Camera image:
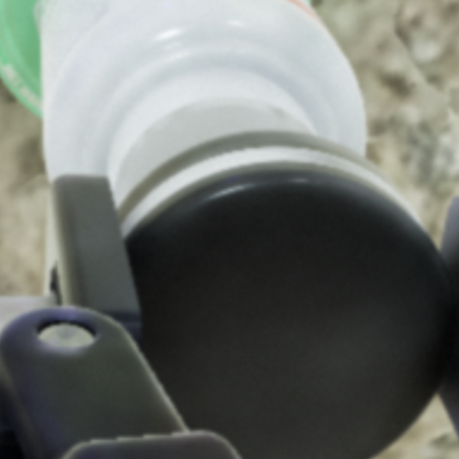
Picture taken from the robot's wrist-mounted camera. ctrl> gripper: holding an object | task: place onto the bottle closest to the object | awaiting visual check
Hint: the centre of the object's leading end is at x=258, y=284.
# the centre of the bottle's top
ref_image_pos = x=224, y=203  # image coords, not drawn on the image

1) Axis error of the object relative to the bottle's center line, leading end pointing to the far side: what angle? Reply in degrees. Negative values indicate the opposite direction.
-1
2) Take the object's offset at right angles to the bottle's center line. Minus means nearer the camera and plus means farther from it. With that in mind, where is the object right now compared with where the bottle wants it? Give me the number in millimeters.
-3.0 mm
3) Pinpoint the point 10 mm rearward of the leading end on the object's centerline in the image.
x=271, y=324
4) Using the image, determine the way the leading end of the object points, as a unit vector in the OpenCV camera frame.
[-0.01, -0.38, 0.92]
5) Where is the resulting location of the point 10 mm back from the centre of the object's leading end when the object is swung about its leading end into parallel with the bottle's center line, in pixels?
x=271, y=323
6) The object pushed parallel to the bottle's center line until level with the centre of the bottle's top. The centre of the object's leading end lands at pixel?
x=223, y=183
